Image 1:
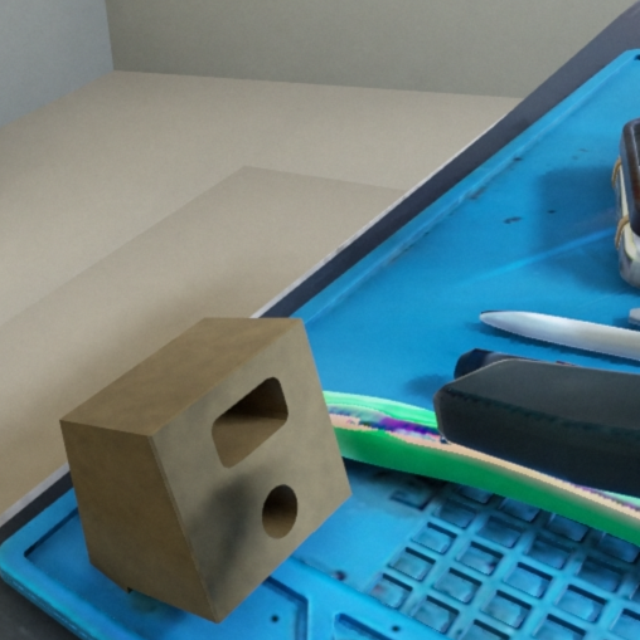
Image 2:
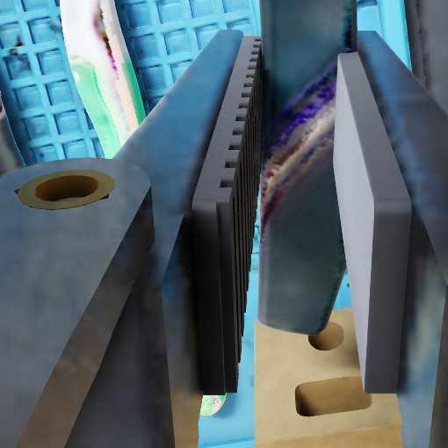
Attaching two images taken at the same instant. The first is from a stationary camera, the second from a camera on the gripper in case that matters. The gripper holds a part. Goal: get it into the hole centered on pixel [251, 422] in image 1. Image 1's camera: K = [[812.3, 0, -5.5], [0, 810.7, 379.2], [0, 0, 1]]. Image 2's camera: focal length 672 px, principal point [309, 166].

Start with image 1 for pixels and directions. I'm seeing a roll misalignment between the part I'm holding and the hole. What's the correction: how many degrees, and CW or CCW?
5° CCW
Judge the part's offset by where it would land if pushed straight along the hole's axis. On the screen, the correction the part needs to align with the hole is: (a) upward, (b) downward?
(b) downward
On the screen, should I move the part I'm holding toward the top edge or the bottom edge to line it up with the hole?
bottom
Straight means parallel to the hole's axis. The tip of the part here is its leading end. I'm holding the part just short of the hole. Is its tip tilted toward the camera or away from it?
Away from the camera.
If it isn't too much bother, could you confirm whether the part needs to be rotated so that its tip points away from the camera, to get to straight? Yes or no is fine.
No
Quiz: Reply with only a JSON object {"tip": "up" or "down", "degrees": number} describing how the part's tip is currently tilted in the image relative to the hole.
{"tip": "up", "degrees": 5}
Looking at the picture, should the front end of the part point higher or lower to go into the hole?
lower
